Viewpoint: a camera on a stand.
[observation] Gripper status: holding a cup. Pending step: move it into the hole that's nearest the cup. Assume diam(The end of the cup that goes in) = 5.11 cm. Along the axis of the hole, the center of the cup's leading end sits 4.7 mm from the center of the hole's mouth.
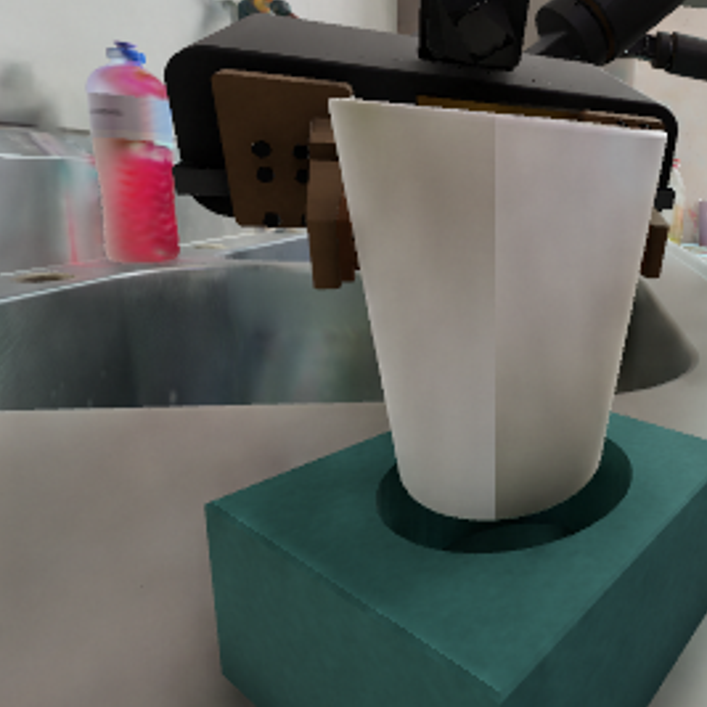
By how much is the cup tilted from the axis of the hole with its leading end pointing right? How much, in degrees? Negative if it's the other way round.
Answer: -1
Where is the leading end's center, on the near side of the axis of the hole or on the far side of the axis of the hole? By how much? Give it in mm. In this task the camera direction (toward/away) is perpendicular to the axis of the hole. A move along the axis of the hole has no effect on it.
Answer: 0 mm
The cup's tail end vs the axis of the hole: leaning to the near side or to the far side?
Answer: Near side
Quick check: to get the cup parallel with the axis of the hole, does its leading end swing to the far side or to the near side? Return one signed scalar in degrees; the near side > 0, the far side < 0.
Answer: 6
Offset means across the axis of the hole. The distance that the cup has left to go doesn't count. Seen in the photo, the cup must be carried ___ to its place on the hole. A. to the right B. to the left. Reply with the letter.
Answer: A
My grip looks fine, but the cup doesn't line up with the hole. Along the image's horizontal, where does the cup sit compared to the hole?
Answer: To the left of it.
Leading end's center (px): (505, 455)
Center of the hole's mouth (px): (512, 472)
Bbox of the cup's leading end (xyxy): [400, 408, 600, 522]
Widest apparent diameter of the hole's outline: 258 px
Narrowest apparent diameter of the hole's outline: 129 px
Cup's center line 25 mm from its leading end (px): (507, 356)
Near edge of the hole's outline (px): (513, 551)
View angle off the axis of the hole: 61°
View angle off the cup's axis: 56°
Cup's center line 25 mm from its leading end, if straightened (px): (505, 352)
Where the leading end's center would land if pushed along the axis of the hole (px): (505, 474)
